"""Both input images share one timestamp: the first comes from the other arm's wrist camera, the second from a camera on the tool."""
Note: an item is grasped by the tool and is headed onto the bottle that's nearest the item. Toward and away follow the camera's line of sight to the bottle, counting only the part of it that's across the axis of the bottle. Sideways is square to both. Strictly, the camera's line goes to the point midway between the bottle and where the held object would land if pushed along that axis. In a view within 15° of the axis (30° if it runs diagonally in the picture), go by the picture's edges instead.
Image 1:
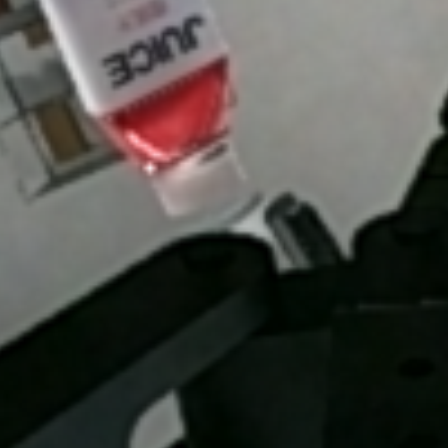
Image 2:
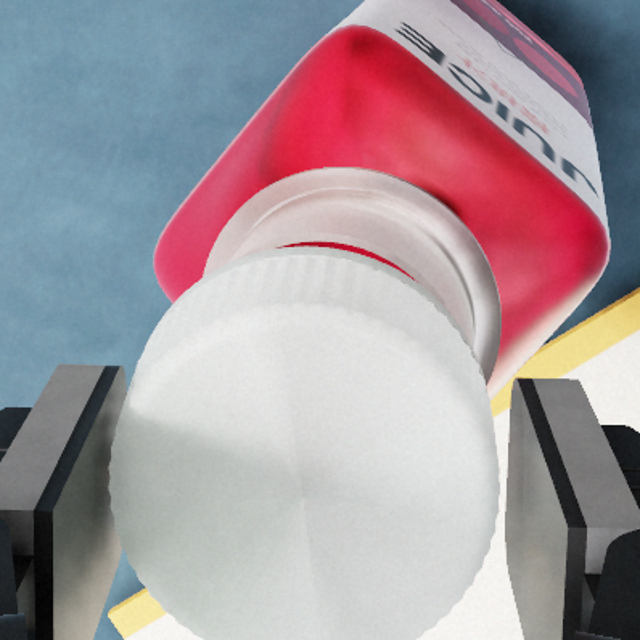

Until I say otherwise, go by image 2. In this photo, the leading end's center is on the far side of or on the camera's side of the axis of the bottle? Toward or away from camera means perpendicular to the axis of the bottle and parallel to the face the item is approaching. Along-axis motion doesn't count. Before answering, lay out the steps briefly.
Image 2: leading end at (310, 418), bottle at (325, 371)
Image 1: leading end at (218, 216), bottle at (207, 196)
Let g be the gap along the axis, d the offset away from image 2's camera, and s the offset to the right in image 2
s ≈ 0.3 mm
In image 2 it looks 5.5 mm out along the axis: 0.4 g + 0.92 d = 5.5
In image 1 it looks 9.2 mm out along the axis: 0.98 g - 0.18 d + 0.03 s = 9.2
Solving: g = 9.7 mm, d = 1.8 mm
So: Far side
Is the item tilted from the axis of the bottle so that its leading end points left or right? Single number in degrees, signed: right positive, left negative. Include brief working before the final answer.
Leading end at (310, 418)
10 mm back along its center line: (307, 457)
If it were straight, that would be at (296, 456)
The difference has a component of 11.4 px right
At about 9.4 px/mm, that's 11.4 / 9.4 = 1.2 mm
Its rear end leans asin(1.2 / 10) = 7° that way, so its leading end points left
So: -7
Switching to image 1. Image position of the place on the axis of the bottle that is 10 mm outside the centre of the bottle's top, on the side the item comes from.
(217, 218)
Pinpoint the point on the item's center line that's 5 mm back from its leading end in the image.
(225, 226)
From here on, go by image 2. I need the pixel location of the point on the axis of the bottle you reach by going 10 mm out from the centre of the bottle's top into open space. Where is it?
(312, 404)
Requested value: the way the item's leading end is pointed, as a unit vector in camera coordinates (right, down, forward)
[0.02, -0.19, 0.98]
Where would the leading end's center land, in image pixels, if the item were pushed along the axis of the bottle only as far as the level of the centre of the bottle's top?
(323, 385)
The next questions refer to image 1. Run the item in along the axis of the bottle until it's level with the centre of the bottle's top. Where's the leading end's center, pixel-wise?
(208, 194)
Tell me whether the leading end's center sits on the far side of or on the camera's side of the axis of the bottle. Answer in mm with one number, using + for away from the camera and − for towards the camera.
+1.7
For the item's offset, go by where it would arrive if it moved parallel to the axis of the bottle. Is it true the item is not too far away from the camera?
No
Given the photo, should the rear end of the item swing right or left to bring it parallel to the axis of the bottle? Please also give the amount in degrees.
Left, 7 degrees
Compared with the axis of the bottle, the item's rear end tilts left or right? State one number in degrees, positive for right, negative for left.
+7
